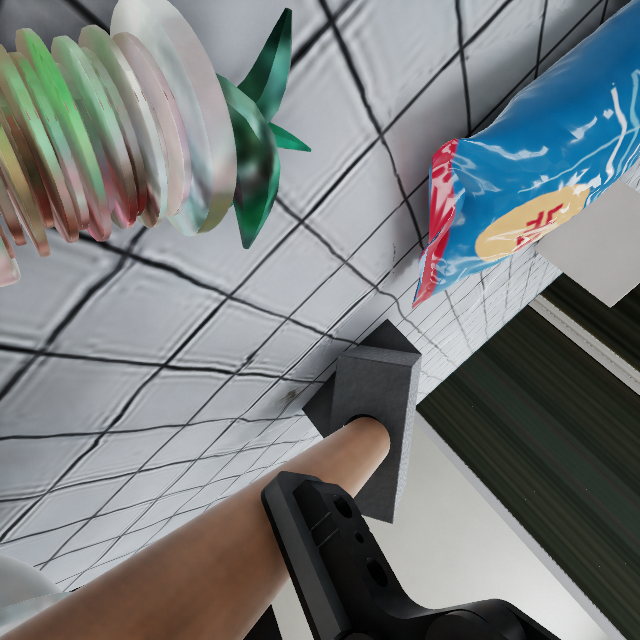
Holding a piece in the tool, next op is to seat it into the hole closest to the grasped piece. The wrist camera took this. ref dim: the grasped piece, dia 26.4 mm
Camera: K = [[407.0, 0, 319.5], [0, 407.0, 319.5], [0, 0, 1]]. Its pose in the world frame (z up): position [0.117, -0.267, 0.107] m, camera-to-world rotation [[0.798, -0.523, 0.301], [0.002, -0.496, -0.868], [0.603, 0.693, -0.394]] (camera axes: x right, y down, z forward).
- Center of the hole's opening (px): (364, 437)
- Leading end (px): (367, 440)
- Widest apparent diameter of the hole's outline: 49 px
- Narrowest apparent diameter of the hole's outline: 44 px
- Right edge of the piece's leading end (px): (390, 443)
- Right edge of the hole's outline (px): (387, 440)
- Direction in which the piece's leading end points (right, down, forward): [0.34, 0.07, 0.94]
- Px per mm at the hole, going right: 1.7
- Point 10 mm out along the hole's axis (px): (360, 442)
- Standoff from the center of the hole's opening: 4.9 mm
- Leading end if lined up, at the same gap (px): (362, 440)
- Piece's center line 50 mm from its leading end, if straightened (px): (341, 476)
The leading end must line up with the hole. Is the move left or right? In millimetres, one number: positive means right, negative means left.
-2.7
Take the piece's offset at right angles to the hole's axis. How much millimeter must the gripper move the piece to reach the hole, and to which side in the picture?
2.7 mm to the left
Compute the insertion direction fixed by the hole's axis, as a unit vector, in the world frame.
[0.57, -0.80, -0.20]
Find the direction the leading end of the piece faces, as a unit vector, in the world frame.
[0.52, -0.85, -0.11]
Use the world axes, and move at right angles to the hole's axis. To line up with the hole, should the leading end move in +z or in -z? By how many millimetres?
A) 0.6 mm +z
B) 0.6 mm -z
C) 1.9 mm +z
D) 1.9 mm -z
D
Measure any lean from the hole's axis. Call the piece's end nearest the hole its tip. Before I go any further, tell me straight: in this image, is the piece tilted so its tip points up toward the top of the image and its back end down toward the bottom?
No
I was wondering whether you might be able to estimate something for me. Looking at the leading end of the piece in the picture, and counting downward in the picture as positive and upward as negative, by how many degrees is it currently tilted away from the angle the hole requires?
+6°
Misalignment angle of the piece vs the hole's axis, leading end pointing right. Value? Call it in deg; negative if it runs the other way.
1
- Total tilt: 6°
